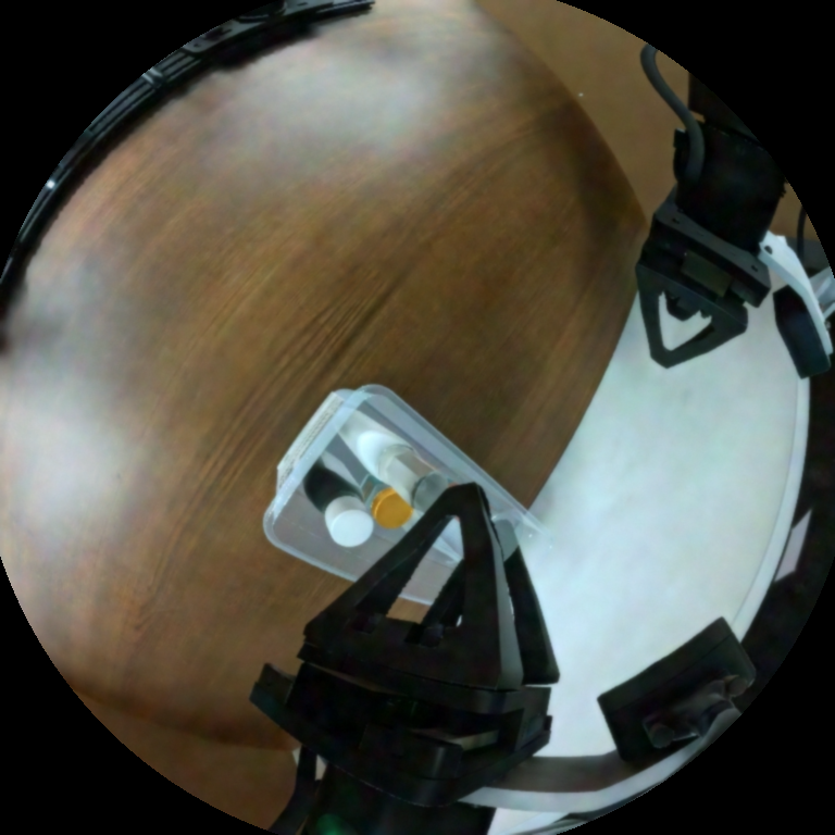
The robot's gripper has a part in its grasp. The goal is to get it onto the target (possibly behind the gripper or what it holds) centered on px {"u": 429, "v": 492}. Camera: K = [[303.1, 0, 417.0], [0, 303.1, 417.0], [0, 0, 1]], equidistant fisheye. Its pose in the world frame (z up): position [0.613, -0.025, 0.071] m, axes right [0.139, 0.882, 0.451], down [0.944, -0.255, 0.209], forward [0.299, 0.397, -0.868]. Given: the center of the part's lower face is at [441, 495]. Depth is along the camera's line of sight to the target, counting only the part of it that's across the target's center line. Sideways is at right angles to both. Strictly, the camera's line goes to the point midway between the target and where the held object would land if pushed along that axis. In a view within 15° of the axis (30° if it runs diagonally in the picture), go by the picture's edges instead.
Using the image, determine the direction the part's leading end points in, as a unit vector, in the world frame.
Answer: [-0.01, 0.01, -1.00]
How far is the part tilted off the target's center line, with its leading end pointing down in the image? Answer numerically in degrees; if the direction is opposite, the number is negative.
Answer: -1
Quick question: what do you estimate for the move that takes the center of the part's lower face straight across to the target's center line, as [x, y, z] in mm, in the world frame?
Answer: [3.7, -0.9, 0.0]
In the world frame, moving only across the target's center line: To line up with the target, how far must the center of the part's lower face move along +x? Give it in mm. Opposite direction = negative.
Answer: 3.7
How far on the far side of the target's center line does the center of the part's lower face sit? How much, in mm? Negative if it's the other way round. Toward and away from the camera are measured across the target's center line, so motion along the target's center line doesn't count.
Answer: -2.5
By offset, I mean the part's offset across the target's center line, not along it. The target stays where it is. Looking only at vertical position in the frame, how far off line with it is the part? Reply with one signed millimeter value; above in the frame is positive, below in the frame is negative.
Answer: +2.9 mm
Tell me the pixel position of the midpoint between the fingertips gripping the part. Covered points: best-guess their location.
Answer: [478, 510]
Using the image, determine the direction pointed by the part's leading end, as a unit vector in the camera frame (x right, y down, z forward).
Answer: [-0.44, -0.22, 0.87]
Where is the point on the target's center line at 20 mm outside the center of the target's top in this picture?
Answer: [448, 508]
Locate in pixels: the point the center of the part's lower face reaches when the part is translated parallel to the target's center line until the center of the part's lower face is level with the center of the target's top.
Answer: [430, 486]
